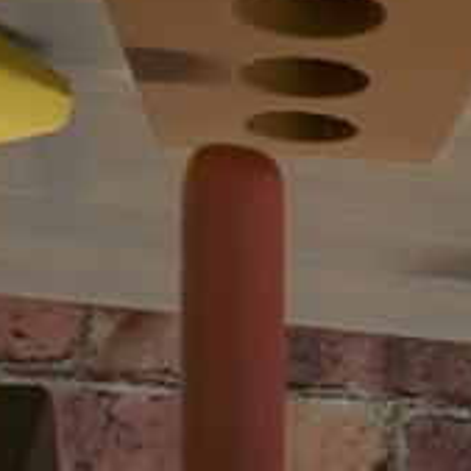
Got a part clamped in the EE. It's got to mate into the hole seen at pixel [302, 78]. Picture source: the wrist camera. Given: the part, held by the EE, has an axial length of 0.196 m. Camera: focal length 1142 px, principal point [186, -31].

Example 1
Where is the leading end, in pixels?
[232, 147]
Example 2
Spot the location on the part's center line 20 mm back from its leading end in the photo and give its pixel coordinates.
[220, 286]
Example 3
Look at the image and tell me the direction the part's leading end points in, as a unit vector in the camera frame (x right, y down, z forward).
[0.10, -0.90, 0.43]
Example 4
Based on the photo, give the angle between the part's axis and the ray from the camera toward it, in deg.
73
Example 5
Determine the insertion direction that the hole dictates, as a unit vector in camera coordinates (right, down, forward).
[0.09, -0.91, 0.40]
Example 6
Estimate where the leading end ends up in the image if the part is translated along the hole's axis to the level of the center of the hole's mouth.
[238, 70]
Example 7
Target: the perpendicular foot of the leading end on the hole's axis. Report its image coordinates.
[298, 155]
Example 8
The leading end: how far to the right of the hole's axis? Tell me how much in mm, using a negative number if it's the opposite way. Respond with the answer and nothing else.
-9.7
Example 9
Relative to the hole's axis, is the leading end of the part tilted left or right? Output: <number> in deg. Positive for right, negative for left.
1
